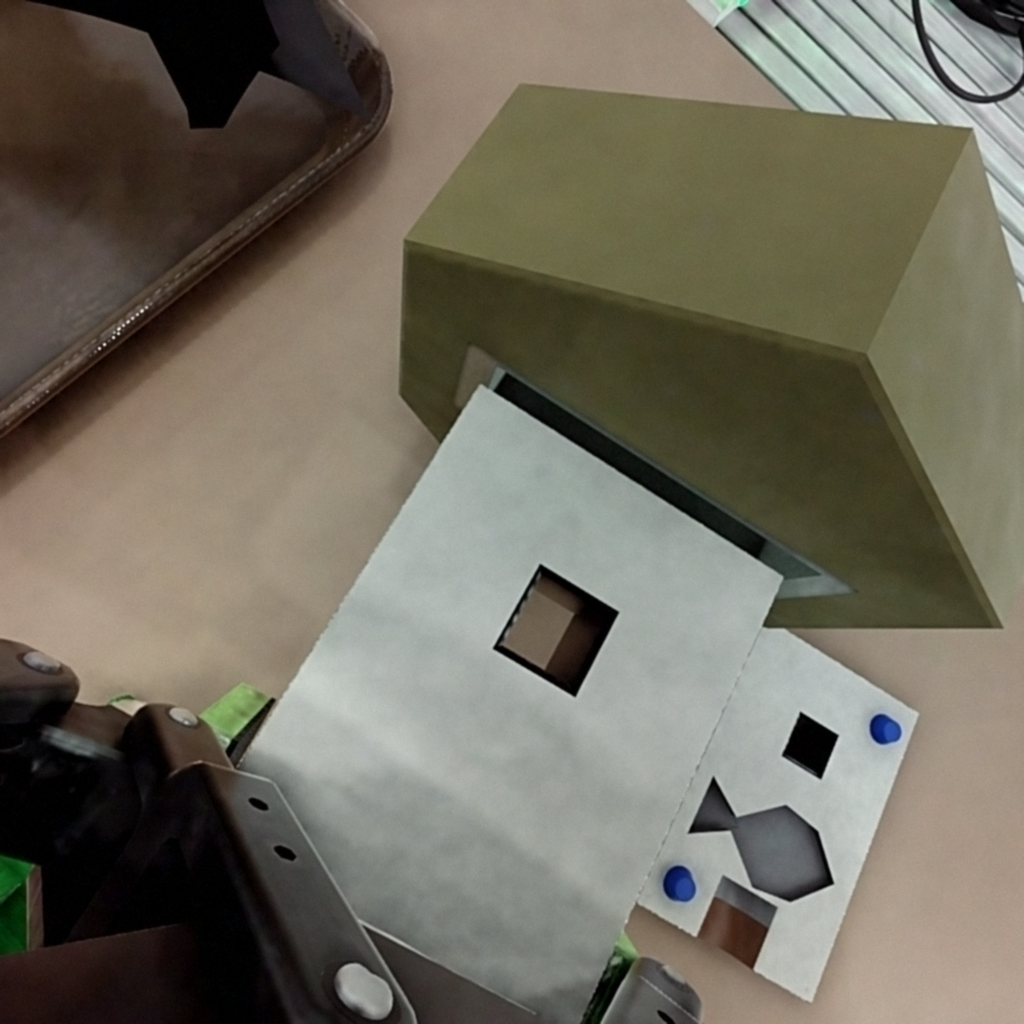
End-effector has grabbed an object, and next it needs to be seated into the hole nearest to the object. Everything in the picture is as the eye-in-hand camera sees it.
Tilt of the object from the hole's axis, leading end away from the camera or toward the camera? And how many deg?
toward, 1.2°

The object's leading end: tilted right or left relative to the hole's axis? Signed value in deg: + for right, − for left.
-0.6

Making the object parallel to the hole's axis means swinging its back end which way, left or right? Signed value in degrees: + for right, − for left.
-0.6

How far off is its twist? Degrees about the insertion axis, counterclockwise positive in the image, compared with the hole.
-1.8

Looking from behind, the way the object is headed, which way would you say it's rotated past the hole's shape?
Clockwise.

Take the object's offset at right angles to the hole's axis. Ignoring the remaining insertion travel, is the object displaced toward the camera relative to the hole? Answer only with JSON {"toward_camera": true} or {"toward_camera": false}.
{"toward_camera": true}

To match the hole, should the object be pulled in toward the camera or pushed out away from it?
Pushed out
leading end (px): (615, 493)
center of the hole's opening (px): (635, 488)
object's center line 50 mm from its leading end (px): (487, 726)
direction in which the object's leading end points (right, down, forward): [0.49, -0.84, 0.23]
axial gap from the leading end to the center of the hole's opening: 4.3 mm
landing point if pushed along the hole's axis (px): (625, 475)
